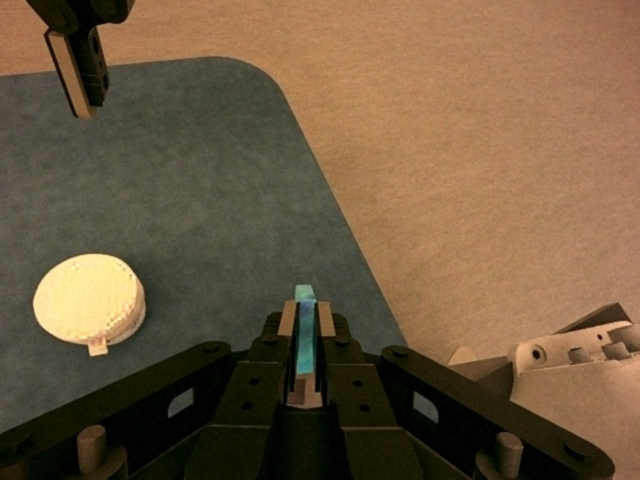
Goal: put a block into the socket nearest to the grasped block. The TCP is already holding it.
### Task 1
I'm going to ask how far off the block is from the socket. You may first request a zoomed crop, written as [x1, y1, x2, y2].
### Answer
[210, 280, 380, 450]
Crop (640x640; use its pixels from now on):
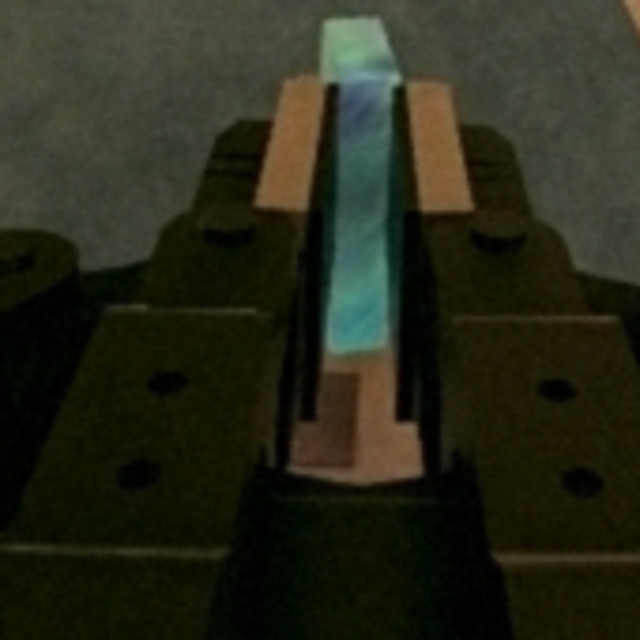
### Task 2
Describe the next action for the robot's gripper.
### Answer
Roll the block 10 degrees clockwise, as seen from its tail end. Move the block 2 mm left and 5 mm towards the camera. Then guide it straight in.
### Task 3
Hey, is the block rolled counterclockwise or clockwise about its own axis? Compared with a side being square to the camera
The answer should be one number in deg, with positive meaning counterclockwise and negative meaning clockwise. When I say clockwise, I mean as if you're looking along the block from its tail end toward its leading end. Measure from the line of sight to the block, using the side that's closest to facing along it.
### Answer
12
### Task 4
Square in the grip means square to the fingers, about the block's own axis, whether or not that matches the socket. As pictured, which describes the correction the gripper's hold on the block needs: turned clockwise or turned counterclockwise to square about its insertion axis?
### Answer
It needs to be turned clockwise.
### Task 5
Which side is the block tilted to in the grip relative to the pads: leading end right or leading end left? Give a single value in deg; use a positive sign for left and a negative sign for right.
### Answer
0
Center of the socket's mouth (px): [327, 417]
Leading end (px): [348, 313]
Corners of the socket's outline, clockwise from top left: [296, 370], [360, 372], [360, 468], [290, 466]
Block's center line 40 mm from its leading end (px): [360, 60]
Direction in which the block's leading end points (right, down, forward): [-0.05, 0.92, 0.39]
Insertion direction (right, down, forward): [-0.08, 0.91, 0.40]
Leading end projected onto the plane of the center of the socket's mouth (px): [342, 390]
